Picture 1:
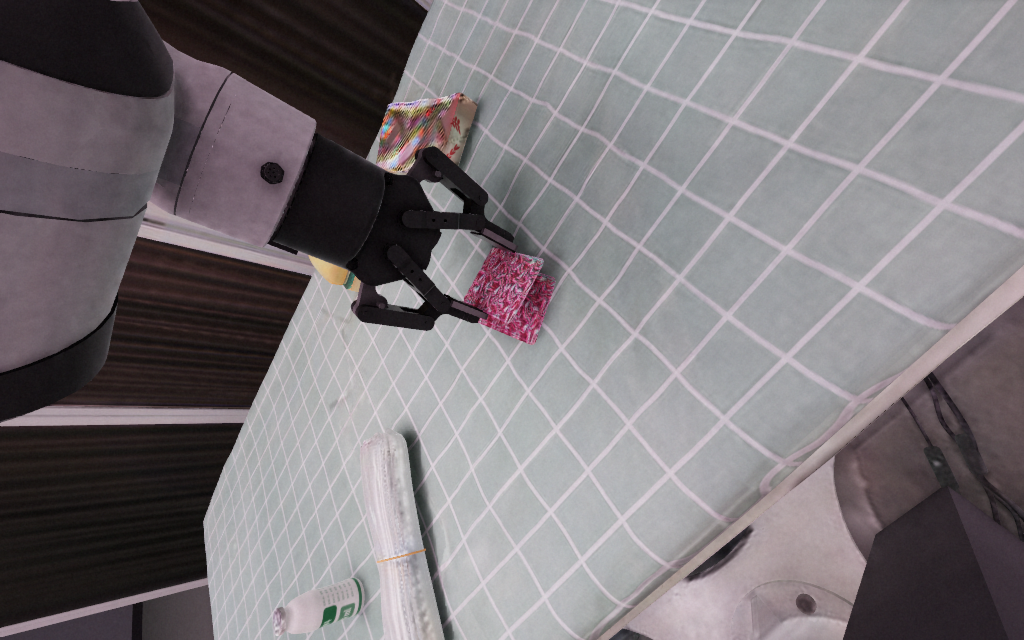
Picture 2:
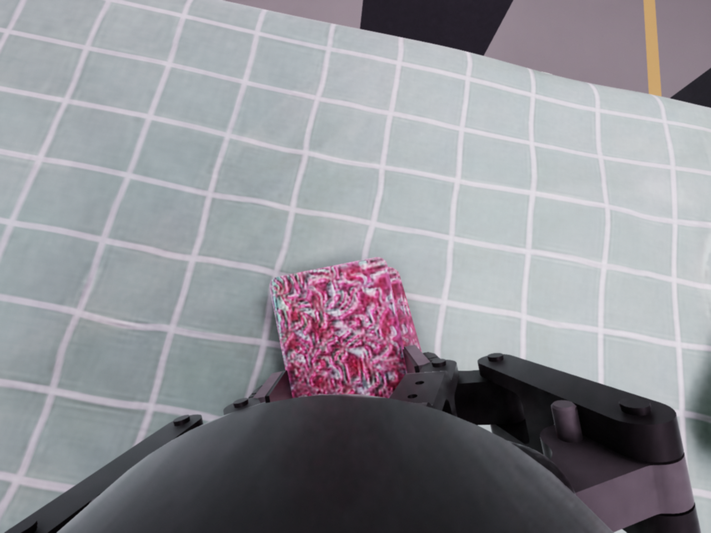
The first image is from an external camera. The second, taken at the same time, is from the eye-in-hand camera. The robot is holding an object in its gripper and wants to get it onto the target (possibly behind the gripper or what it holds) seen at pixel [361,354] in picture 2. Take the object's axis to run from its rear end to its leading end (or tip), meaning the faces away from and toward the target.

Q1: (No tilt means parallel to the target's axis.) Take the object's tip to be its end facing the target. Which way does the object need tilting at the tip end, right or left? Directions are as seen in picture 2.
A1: Left

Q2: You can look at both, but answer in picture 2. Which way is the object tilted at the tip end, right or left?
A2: Right

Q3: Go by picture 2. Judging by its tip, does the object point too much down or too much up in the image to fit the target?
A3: up

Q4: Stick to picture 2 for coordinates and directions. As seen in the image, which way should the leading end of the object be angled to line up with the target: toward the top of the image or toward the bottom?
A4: bottom
